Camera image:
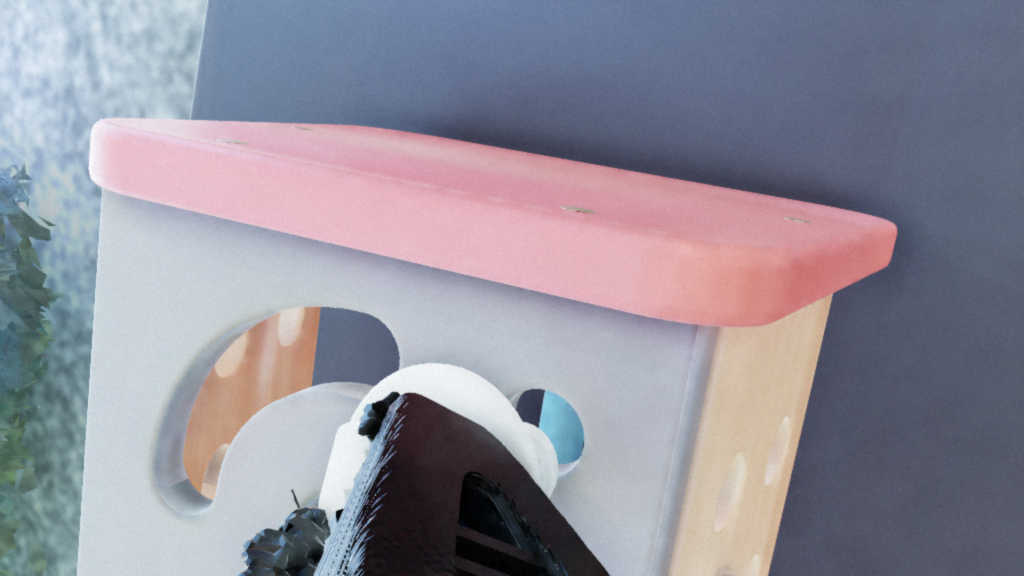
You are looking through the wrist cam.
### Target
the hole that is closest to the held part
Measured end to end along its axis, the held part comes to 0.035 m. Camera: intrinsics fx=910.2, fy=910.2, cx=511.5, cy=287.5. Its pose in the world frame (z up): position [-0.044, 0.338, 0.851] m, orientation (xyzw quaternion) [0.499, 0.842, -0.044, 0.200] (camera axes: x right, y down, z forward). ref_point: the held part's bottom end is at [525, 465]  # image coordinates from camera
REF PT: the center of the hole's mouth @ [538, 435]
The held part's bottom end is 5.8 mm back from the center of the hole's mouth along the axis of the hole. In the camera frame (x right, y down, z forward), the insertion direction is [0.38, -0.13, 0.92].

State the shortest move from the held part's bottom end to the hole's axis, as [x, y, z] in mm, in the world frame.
[-3.0, -1.5, 0.0]
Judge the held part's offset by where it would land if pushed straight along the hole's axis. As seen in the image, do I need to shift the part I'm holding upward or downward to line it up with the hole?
upward
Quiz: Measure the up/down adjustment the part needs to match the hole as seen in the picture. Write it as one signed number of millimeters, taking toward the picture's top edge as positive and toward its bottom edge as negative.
+3 mm
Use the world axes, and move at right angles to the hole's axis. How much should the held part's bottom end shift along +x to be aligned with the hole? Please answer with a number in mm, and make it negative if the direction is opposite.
-3
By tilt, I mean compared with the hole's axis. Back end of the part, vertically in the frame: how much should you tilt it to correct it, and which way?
10°, down
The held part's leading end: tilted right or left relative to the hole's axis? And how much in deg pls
11 deg right
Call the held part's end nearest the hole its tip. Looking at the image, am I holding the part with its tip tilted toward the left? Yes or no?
No
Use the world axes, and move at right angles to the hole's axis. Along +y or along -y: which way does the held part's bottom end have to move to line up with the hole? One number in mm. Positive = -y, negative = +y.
2
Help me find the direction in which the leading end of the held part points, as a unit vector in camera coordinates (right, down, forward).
[0.54, 0.06, 0.84]
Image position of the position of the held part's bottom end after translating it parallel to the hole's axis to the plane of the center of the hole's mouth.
[538, 454]
